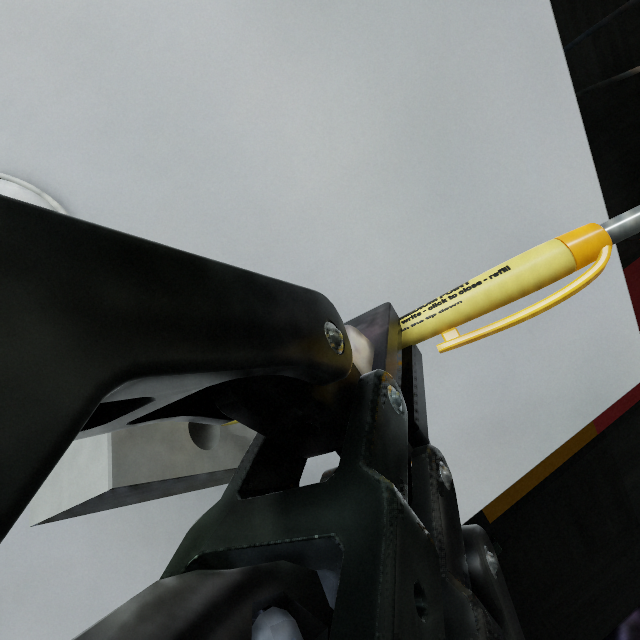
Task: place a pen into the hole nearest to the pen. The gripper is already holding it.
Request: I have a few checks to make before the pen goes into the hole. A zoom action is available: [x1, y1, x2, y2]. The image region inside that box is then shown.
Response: [150, 370, 250, 470]
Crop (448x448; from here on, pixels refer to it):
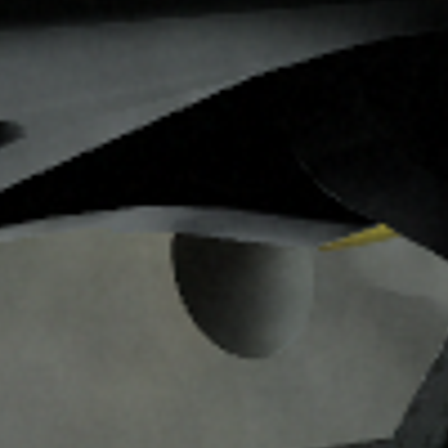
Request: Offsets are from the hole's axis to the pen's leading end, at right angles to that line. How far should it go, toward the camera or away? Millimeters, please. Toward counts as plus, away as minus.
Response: +4.3 mm
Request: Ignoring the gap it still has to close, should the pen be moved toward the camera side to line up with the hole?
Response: Yes
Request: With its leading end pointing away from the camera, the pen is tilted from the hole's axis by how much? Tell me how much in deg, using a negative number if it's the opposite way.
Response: +1
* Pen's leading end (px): (322, 228)
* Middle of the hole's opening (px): (246, 265)
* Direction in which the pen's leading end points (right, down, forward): [-0.83, 0.46, 0.32]
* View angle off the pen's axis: 49 deg
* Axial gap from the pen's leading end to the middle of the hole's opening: 4.8 mm
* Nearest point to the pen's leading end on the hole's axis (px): (289, 244)
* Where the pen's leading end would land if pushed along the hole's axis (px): (279, 248)
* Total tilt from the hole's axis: 1 deg
